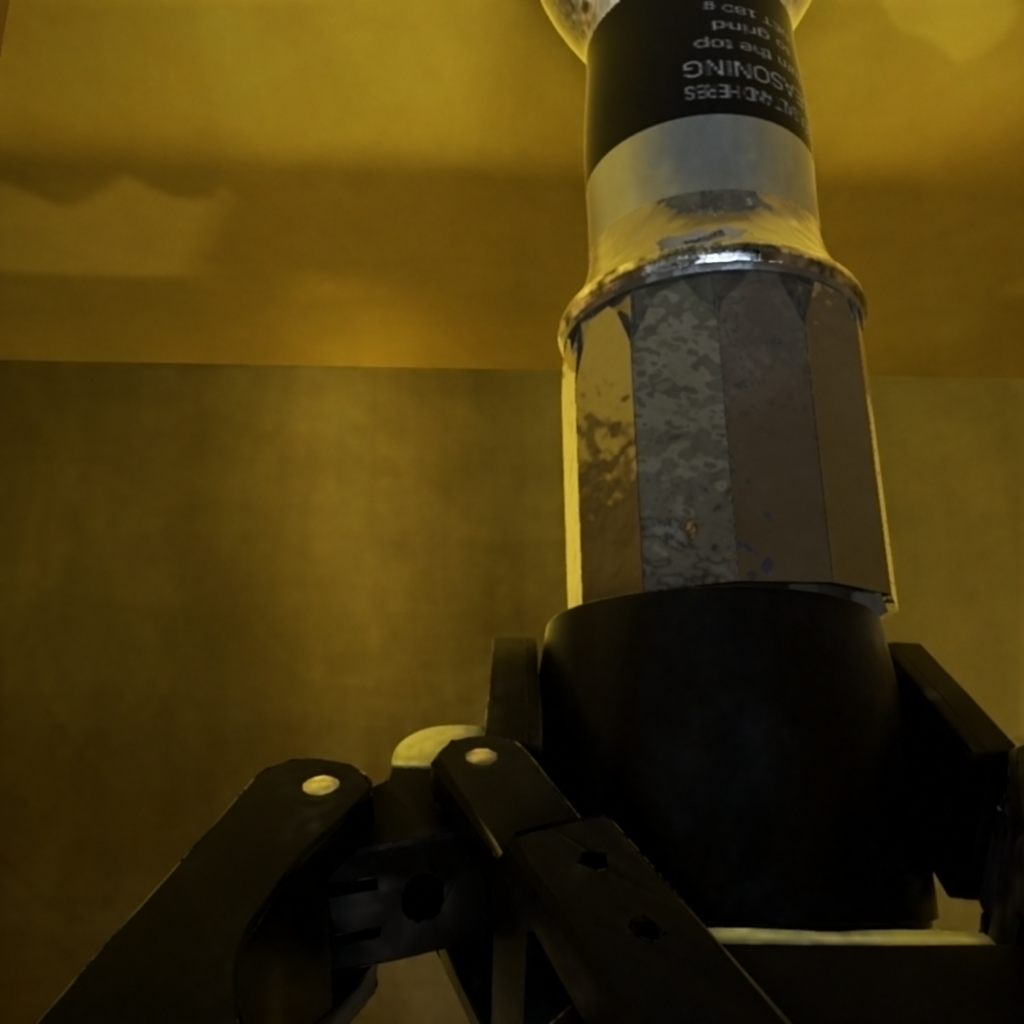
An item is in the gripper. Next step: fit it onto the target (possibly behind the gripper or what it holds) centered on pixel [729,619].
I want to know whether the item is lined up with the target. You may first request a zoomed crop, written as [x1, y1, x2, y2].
[430, 444, 1010, 1024]
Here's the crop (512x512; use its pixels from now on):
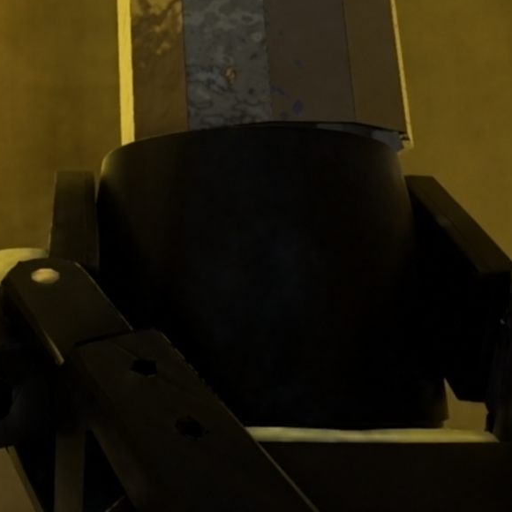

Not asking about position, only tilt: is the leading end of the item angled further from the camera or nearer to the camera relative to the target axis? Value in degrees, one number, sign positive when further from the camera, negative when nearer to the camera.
0.7

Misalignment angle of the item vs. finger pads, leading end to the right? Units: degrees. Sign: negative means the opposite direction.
0.0

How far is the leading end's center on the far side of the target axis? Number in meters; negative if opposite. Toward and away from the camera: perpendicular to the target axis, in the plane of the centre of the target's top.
0.0001

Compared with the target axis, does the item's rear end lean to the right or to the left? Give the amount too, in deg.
left, 1.1 deg

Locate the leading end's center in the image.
[245, 159]

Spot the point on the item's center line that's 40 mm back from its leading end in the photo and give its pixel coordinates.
[258, 400]

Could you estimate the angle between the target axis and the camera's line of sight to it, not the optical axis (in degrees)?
78.5 deg

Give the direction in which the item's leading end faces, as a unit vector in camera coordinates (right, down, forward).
[0.01, -0.95, 0.32]

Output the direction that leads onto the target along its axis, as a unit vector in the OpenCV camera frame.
[-0.01, -0.95, 0.31]

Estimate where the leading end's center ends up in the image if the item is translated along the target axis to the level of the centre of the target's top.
[245, 156]

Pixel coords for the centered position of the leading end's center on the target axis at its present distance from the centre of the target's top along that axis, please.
[264, 158]

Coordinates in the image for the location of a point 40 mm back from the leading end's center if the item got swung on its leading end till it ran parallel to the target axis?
[262, 399]
